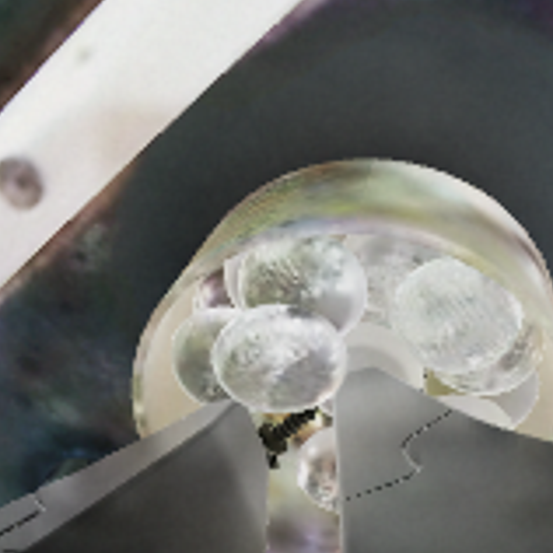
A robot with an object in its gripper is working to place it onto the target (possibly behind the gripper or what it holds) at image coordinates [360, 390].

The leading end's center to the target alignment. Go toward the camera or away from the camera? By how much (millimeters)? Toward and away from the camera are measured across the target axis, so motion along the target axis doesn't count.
7 mm away
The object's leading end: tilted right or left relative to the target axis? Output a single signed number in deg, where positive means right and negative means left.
-11
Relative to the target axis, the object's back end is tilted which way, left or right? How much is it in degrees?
11 degrees right
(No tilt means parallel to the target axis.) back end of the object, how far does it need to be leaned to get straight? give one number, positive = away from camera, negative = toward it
-5°
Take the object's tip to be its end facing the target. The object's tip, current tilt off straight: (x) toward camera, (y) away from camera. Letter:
x
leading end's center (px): (280,355)
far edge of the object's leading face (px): (268,403)
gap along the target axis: 7 mm
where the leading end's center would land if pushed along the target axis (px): (289,326)
